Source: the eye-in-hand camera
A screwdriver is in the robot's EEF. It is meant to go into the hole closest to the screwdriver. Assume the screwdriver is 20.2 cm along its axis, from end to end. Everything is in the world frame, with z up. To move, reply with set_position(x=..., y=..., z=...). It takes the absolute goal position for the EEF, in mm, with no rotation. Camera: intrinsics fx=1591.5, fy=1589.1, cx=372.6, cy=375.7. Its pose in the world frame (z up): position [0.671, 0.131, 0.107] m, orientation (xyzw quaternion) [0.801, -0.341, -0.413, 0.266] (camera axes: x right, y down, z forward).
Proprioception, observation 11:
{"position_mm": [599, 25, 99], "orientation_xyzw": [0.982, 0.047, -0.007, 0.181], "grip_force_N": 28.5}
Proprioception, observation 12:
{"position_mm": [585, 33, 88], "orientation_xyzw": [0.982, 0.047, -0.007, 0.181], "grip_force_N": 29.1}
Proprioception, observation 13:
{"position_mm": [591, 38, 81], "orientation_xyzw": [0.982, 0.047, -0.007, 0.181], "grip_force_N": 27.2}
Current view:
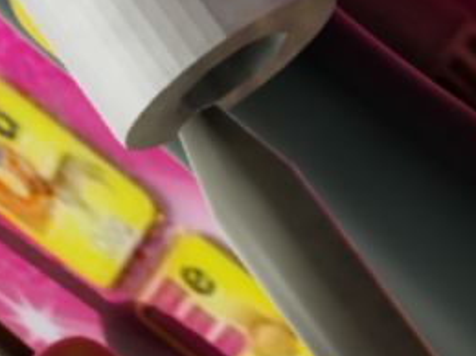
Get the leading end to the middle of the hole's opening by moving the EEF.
set_position(x=593, y=38, z=78)
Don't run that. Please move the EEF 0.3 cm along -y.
set_position(x=591, y=35, z=81)
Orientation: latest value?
[0.982, 0.047, -0.007, 0.181]
